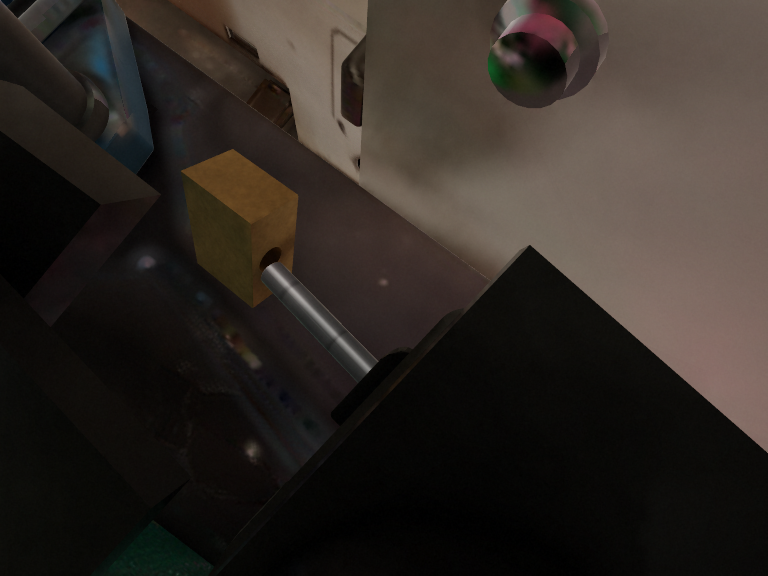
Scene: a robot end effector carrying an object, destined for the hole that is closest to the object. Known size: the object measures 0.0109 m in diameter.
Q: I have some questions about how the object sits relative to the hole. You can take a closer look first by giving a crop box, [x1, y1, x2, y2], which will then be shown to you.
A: [220, 230, 360, 370]
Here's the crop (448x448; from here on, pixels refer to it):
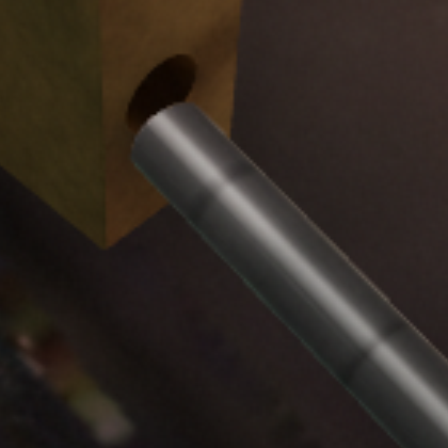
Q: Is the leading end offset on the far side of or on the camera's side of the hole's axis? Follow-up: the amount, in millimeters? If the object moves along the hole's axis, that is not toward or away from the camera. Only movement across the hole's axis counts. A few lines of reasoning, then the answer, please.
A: Leading end at (162, 131), hole at (162, 94)
Gap along the axis ≈ 2.7 mm
Pushed straight in, it lands at (147, 119)
Its miss has a component of 4.6 px away from the camera
Scale that way ≈ 3.72 px/mm
Offset = 4.6 / 3.72 = 1.2 mm
So: 1.2 mm to the far side
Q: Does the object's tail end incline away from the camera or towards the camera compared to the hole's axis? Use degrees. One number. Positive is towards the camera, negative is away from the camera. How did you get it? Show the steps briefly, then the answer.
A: If it were straight, the object would be seen about 63° from end-on
It's seen about 63° from end-on
Its tail end leans 63 - 63 = 0°
So: 0
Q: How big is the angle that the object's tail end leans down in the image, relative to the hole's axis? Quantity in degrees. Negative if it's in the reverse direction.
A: +7
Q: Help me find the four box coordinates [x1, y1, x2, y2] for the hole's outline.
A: [126, 54, 196, 133]
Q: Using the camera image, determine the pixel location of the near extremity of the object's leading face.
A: (145, 119)
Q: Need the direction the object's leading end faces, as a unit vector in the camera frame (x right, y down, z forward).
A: [-0.70, -0.67, 0.24]
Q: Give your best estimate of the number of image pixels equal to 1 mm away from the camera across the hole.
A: 3.7
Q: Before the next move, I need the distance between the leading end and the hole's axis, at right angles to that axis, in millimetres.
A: 4.0
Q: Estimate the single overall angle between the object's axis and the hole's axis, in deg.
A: 7
